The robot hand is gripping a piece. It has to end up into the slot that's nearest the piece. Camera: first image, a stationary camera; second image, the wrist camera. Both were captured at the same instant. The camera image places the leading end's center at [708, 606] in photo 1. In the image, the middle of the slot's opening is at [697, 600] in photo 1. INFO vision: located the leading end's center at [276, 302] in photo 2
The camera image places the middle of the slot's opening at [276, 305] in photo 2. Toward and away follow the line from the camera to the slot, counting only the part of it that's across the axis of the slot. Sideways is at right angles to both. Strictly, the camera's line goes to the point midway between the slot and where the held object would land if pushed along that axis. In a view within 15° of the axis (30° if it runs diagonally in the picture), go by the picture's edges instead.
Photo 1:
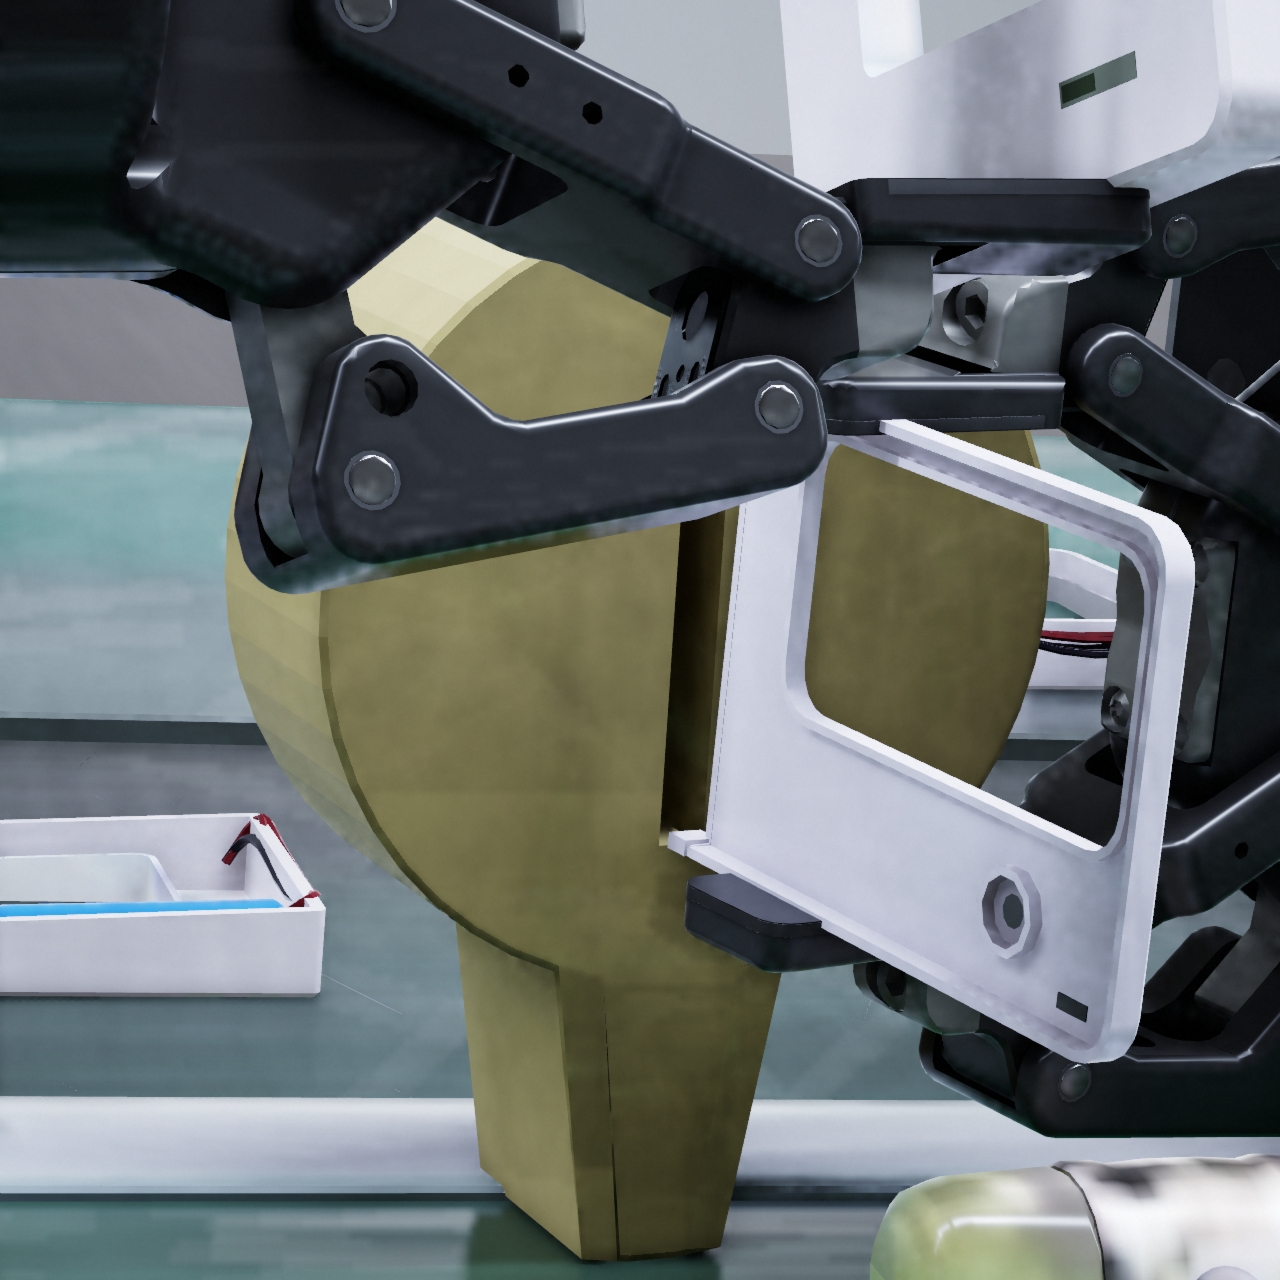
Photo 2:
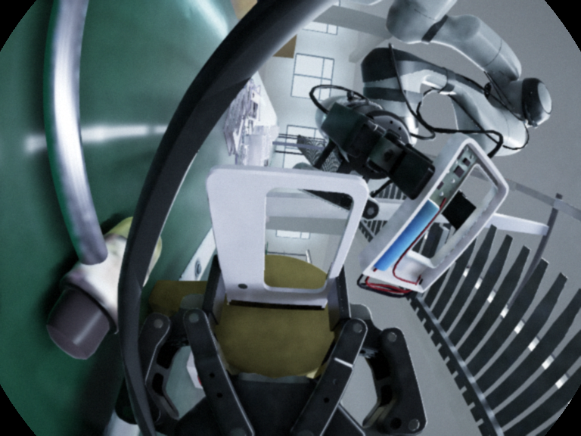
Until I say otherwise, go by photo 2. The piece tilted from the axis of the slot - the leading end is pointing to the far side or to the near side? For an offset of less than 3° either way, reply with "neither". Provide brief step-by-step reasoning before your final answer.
Leading end at [276, 302]
50 mm back along its center line: [280, 255]
If it were straight, that would be at [283, 247]
The difference has a component of 7.9 px to the near side
At about 1.24 px/mm, that's 7.9 / 1.24 = 6.4 mm
Its rear end leans asin(6.4 / 50) = 7° that way, so its leading end points to the far side
Answer: Far side
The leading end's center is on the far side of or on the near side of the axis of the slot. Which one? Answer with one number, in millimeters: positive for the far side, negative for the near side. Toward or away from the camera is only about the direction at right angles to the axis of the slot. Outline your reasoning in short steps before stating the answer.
Photo 2: leading end at [276, 302], slot at [276, 305]
Photo 1: leading end at [708, 606], slot at [697, 600]
Let g be the gap along the axis, d the offset away from photo 2's camera, and s the offset to the right in photo 2
s ≈ -0.1 mm
In photo 2 it looks 1.6 mm out along the axis: 0.59 g + 0.81 d = 1.6
In photo 1 it looks 1.7 mm out along the axis: 0.47 g - 0.82 d - 0.32 s = 1.7
Solving: g = 3.1 mm, d = -0.3 mm
Answer: -0.3
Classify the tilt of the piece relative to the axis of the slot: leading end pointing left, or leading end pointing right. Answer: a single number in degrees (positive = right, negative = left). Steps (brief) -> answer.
Leading end at [276, 302]
50 mm back along its center line: [280, 255]
If it were straight, that would be at [283, 247]
The difference has a component of 1.5 px left
At about 1.91 px/mm, that's 1.5 / 1.91 = 0.8 mm
Its rear end leans asin(0.8 / 50) = 1° that way, so its leading end points right
Answer: 1
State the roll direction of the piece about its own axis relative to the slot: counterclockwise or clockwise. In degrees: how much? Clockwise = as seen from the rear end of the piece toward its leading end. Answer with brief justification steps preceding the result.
Across its leading end, its midline runs from [228, 298] to [324, 304]
Matched to the slot, that would run from [228, 299] to [324, 303]
So it's rolled about 1° clockwise
Answer: Clockwise, 1°
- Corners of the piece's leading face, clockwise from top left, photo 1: [717, 360], [749, 360], [699, 845], [667, 847]
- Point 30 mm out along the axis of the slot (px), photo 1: [794, 650]
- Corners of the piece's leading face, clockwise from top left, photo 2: [228, 295], [324, 301], [324, 307], [227, 301]
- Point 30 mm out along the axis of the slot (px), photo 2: [280, 276]
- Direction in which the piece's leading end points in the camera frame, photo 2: [-0.09, 0.77, 0.64]
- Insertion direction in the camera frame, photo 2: [-0.12, 0.84, 0.53]
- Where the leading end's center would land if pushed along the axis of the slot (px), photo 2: [276, 305]
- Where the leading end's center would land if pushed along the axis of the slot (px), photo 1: [698, 601]
